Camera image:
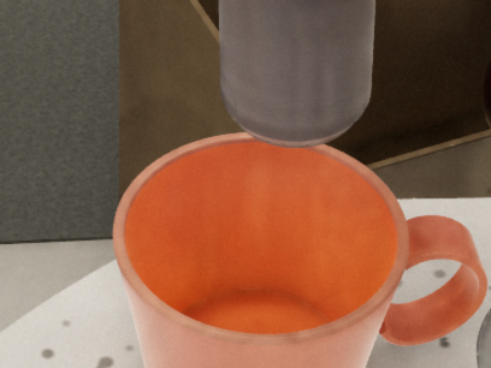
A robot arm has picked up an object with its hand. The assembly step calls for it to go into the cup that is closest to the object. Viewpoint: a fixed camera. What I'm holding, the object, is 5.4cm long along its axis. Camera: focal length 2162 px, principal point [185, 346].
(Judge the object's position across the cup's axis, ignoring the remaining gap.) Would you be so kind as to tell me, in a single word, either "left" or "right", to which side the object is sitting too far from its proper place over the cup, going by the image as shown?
right
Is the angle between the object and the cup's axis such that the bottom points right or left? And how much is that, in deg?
3° right
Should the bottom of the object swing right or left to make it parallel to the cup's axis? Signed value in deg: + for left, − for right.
3
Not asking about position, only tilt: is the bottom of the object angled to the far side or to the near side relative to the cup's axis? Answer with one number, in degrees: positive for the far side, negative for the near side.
1
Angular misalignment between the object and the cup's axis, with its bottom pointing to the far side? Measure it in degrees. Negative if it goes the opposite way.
1
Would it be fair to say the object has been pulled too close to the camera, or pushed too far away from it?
pushed
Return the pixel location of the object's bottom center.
[295, 104]
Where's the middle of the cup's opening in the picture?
[261, 231]
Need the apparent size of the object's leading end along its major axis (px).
134
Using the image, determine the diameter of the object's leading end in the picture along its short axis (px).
90
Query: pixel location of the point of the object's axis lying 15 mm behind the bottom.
[296, 42]
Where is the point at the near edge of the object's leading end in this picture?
[292, 150]
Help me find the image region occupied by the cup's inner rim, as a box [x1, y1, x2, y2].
[124, 138, 396, 332]
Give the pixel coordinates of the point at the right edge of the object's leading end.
[362, 106]
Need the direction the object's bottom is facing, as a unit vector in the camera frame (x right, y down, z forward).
[0.03, 0.66, 0.75]
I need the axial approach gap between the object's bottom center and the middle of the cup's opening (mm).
31.0
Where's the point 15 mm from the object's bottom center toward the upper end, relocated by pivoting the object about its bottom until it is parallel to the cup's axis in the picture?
[300, 42]
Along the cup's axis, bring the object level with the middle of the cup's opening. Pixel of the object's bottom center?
[286, 222]
